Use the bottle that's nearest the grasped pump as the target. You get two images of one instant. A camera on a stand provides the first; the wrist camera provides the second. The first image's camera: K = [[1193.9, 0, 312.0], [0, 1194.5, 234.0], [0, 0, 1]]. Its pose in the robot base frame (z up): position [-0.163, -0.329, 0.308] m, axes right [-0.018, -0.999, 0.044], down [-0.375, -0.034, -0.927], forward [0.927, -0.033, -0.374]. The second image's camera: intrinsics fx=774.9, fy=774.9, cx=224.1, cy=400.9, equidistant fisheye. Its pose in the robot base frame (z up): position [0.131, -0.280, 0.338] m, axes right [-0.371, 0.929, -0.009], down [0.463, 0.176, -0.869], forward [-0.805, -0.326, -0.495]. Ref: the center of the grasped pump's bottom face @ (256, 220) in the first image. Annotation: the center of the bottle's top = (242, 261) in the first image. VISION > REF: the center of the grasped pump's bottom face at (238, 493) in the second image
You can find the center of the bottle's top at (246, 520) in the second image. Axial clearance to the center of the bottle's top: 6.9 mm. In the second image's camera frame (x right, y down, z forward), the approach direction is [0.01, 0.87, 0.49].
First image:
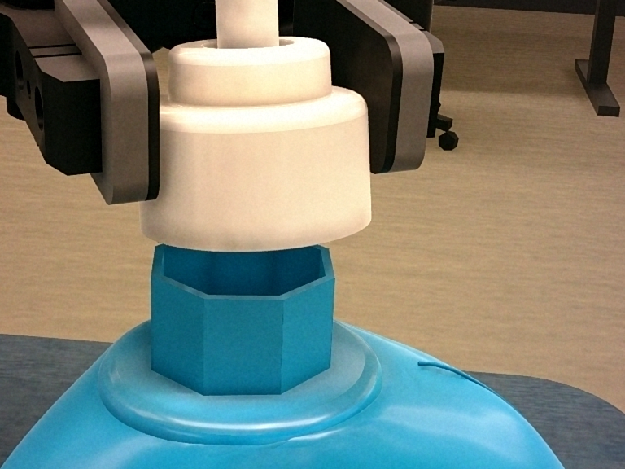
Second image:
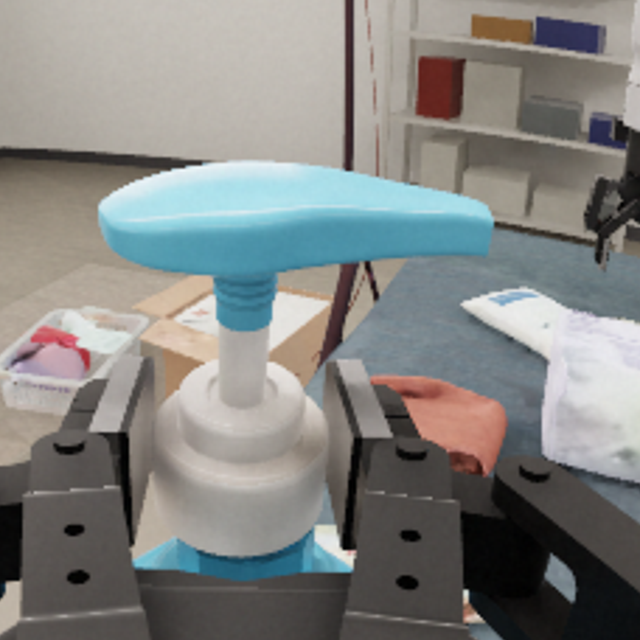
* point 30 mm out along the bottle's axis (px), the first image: (247, 73)
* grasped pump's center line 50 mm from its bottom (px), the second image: (245, 282)
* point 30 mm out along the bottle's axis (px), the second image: (247, 398)
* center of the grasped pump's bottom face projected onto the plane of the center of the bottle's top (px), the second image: (238, 518)
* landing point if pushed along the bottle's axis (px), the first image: (254, 261)
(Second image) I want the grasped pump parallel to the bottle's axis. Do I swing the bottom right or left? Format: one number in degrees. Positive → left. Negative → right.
-1
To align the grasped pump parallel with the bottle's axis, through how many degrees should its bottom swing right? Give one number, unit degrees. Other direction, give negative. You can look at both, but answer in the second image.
1
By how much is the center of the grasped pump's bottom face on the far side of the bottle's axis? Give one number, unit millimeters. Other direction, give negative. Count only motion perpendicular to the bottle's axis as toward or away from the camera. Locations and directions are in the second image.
0.6
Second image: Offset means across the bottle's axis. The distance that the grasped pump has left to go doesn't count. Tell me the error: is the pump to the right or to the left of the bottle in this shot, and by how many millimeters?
To the left, 1.8 millimeters
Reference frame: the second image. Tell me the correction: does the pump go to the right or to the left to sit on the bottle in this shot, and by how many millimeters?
To the right, 1.8 millimeters
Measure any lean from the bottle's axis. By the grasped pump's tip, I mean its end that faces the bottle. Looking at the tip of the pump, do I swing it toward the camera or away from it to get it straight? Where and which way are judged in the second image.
Toward
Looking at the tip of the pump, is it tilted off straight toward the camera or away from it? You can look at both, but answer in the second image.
Away
